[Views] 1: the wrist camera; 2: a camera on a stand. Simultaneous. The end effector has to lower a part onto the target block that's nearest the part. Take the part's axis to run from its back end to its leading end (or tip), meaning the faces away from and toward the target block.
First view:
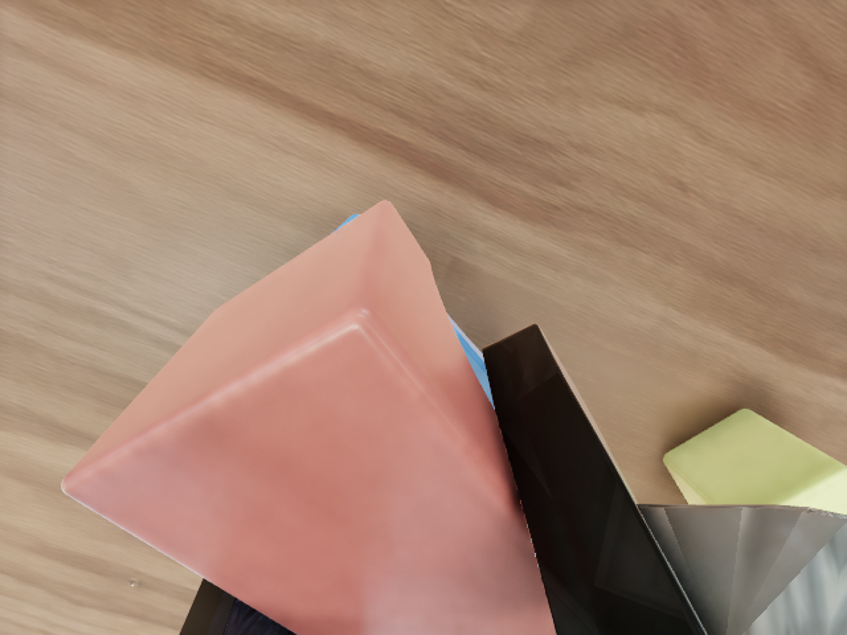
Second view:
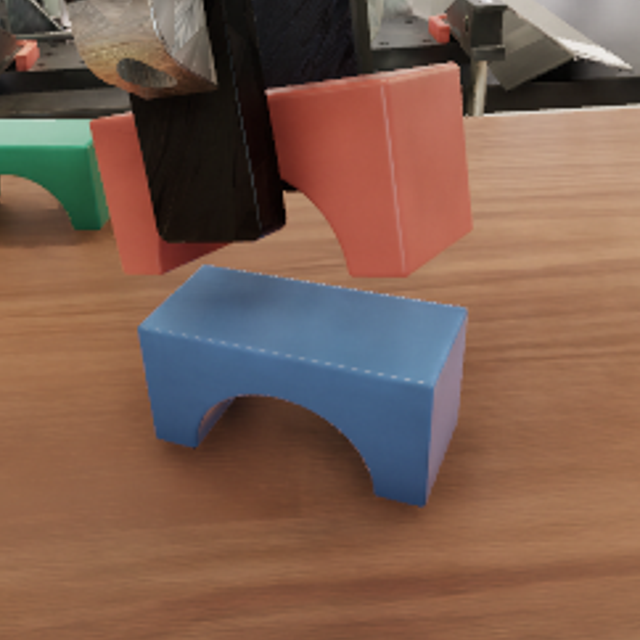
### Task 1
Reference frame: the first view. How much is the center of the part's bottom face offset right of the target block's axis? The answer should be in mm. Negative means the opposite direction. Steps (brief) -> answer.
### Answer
Leading end at [417, 403], target block at [403, 378]
Gap along the axis ≈ 15.1 mm
Pushed straight on, it lands at [416, 369]
Its miss has a component of 12.7 px right
Scale that way ≈ 5.03 px/mm
Offset = 12.7 / 5.03 = 2.5 mm
Final answer: +2.5

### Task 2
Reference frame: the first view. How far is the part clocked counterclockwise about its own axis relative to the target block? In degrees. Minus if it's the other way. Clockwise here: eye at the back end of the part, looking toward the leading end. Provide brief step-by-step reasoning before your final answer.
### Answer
Across its leading end, its midline runs from [345, 439] to [498, 364]
Matched to the target block, that would run from [352, 446] to [492, 355]
So it's rolled about 8° clockwise
Final answer: -8

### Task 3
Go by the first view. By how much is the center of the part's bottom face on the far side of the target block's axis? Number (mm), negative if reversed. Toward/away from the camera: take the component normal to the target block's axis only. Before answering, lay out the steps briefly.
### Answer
The first view: leading end at [417, 403], target block at [403, 378]
The second view: leading end at [292, 254], target block at [302, 316]
Let g be the gap along the axis, d the offset away from the first view's camera, and s the offset to the right in the first view
s ≈ 2.5 mm
In the first view it looks 3.9 mm out along the axis: 0.38 g + 0.92 d - 0.04 s = 3.9
In the second view it looks 11.4 mm out along the axis: 0.85 g + 0.47 d - 0.23 s = 11.4
Solving: g = 15.1 mm, d = -1.9 mm
Final answer: -1.9

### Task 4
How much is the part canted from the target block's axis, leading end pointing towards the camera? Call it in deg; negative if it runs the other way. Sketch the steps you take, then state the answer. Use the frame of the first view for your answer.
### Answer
Leading end at [417, 403]
20 mm back along its center line: [419, 517]
If it were straight, that would be at [420, 483]
The difference has a component of 38.9 px farther from the camera
At about 7.41 px/mm, that's 38.9 / 7.41 = 5.2 mm
Its back end leans asin(5.2 / 20) = 15° that way, so its leading end points closer to the camera
Final answer: +15

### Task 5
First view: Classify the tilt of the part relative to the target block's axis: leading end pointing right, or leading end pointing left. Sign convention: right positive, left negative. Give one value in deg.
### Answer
0
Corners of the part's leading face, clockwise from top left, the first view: [213, 309], [388, 194], [571, 475], [435, 529]
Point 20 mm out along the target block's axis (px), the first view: [401, 430]
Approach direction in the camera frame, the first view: [-0.03, -0.24, 0.97]
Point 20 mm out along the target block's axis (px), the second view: [298, 224]
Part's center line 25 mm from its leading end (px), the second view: [270, 117]
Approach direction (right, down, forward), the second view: [0.05, 0.85, 0.53]
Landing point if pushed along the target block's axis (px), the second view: [295, 324]
